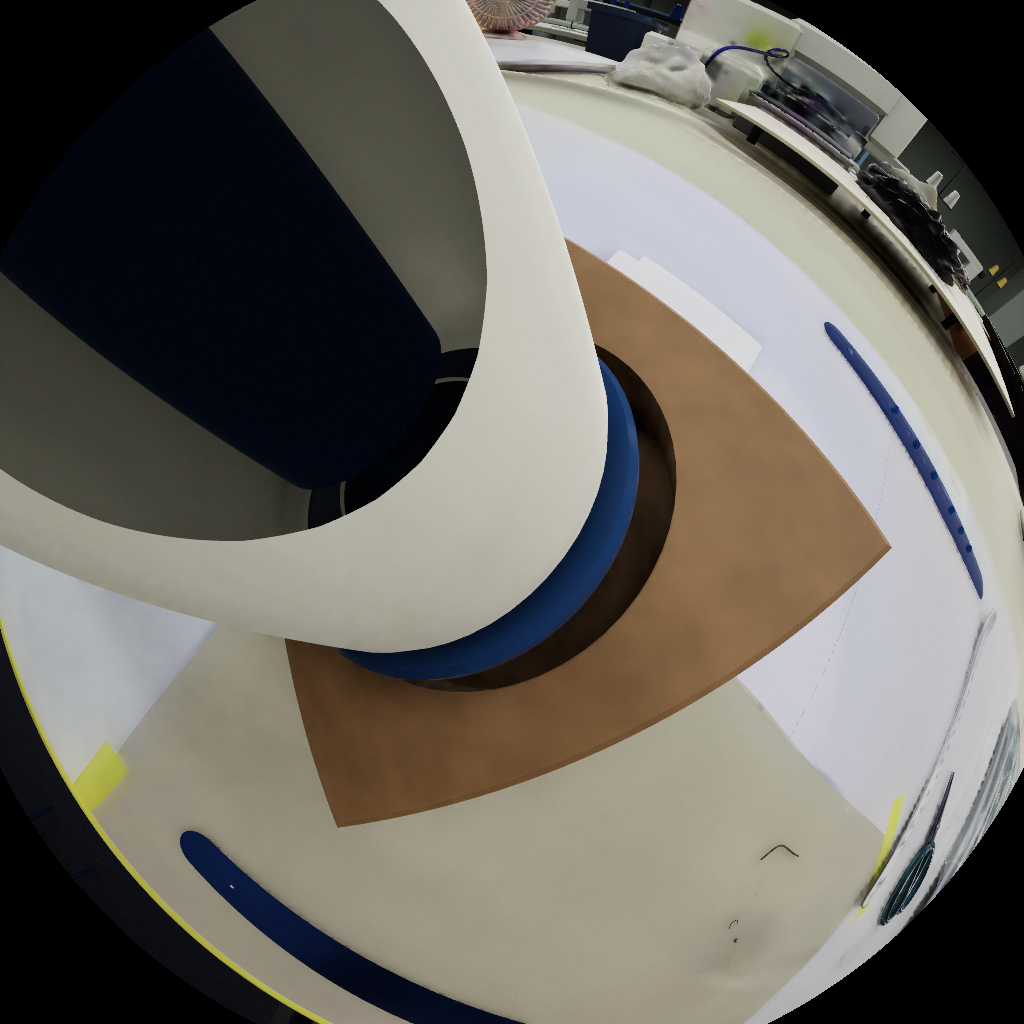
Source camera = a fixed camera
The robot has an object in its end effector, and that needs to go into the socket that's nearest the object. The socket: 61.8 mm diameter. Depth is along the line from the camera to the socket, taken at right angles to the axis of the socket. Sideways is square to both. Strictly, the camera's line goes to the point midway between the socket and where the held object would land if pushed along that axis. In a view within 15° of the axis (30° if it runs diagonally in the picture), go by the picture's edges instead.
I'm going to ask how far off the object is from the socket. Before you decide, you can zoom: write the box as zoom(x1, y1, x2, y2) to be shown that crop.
zoom(150, 220, 780, 850)
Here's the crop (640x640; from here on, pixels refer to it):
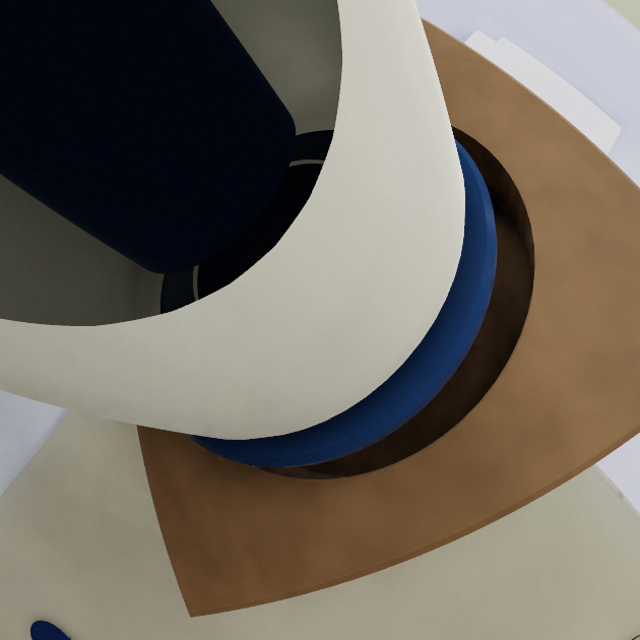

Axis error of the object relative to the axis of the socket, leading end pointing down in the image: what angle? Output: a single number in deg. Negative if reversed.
0

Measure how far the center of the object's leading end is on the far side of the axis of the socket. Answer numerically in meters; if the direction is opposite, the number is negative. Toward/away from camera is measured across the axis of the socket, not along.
+0.001

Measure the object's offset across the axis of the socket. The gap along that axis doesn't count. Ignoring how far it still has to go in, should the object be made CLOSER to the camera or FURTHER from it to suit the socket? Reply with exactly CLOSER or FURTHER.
CLOSER

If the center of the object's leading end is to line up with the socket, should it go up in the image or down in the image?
up

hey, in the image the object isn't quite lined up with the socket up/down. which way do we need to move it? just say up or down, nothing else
up

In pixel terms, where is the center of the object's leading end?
(289, 258)

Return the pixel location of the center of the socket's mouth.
(315, 259)

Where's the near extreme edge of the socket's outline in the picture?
(474, 407)

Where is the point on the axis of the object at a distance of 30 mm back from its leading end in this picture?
(142, 117)

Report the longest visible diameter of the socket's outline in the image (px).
400 px

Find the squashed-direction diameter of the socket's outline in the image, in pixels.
333 px

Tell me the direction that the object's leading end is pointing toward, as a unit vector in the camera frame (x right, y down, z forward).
[0.33, 0.38, 0.86]

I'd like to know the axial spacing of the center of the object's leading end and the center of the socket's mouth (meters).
0.003 m

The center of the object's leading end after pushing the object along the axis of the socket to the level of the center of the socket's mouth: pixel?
(298, 266)

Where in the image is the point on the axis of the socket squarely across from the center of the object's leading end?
(307, 251)
